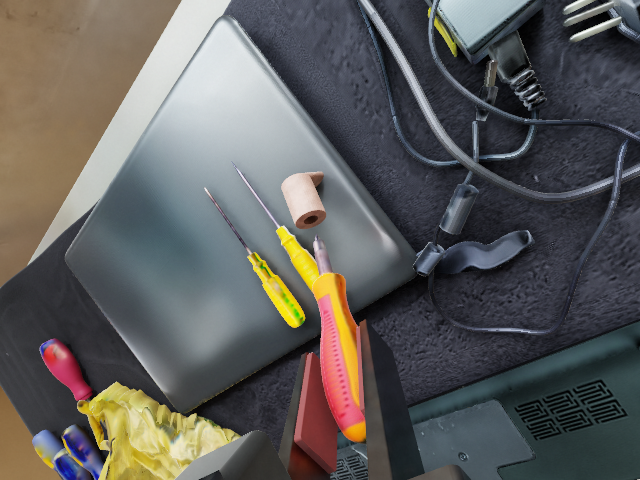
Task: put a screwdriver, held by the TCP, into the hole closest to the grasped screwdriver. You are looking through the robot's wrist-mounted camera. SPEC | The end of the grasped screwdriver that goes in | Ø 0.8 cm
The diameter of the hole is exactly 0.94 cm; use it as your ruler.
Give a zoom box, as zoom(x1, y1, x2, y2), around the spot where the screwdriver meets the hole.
zoom(280, 190, 380, 290)
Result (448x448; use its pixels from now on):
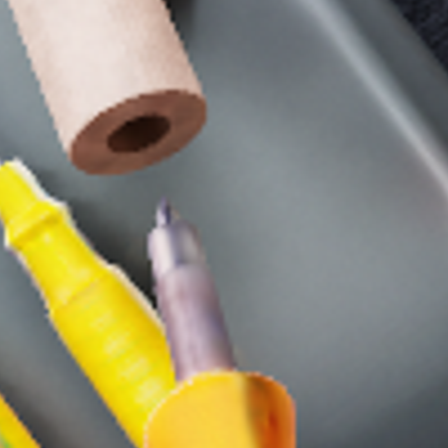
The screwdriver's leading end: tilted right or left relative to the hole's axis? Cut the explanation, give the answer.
right
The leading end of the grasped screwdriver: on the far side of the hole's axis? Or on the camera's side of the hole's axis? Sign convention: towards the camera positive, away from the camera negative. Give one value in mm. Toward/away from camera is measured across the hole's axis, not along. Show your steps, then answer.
Leading end at (163,197), hole at (139,134)
Gap along the axis ≈ 7.7 mm
Pushed straight in, it lands at (145,152)
Its miss has a component of 19.6 px away from the camera
Scale that way ≈ 3.37 px/mm
Offset = 19.6 / 3.37 = 5.8 mm
Final answer: -5.8
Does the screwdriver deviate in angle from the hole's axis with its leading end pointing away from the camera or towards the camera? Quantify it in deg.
away, 17 degrees
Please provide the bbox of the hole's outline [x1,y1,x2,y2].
[106, 114, 170, 153]
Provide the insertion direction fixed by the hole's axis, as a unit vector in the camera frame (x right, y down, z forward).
[-0.34, -0.84, 0.42]
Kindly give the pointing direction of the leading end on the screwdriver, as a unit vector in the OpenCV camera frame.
[-0.18, -0.72, 0.67]
